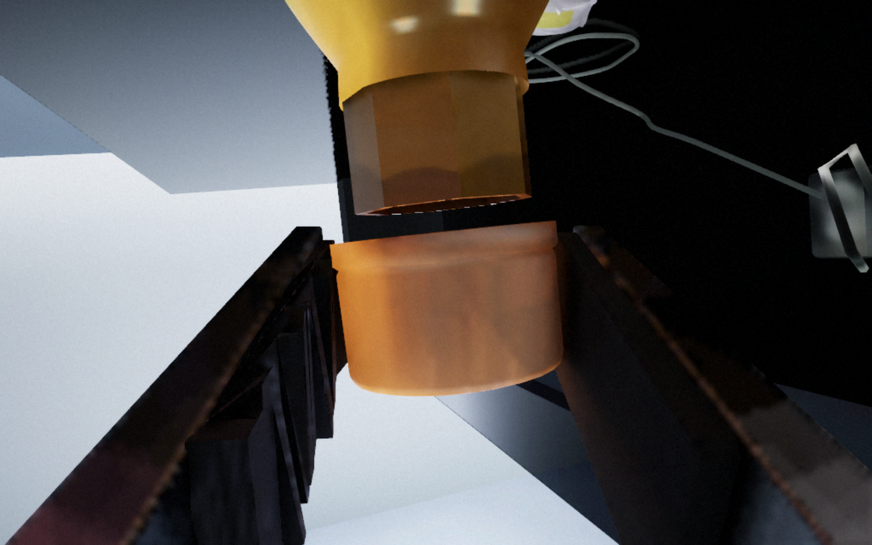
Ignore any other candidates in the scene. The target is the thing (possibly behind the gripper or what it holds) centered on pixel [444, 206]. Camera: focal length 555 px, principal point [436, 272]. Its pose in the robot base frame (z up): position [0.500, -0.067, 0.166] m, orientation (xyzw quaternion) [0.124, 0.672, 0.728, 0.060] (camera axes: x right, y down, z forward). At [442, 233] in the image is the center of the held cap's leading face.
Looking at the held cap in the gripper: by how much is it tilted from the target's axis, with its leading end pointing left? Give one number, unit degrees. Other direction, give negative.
0
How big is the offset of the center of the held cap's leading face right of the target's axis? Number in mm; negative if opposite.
-0.7
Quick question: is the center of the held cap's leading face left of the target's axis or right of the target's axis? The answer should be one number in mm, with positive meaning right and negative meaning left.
-0.7
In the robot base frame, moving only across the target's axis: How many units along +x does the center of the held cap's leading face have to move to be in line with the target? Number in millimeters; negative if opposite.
0.0
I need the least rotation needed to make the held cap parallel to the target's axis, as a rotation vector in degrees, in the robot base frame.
[0, 0, 0]
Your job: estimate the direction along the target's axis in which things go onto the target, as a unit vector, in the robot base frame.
[0.00, 0.00, -1.00]
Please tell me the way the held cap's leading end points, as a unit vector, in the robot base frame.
[0.01, 0.01, -1.00]
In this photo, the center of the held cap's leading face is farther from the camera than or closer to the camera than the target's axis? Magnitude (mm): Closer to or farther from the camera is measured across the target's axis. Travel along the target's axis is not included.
Unclear from this view: probably between 7.0 mm closer and 6.0 mm farther. I'd look again from closer, or from another side.
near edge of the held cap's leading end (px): [441, 231]
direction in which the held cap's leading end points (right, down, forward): [-0.11, -0.99, -0.06]
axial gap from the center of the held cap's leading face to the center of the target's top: 3.8 mm
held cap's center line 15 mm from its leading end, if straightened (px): [452, 339]
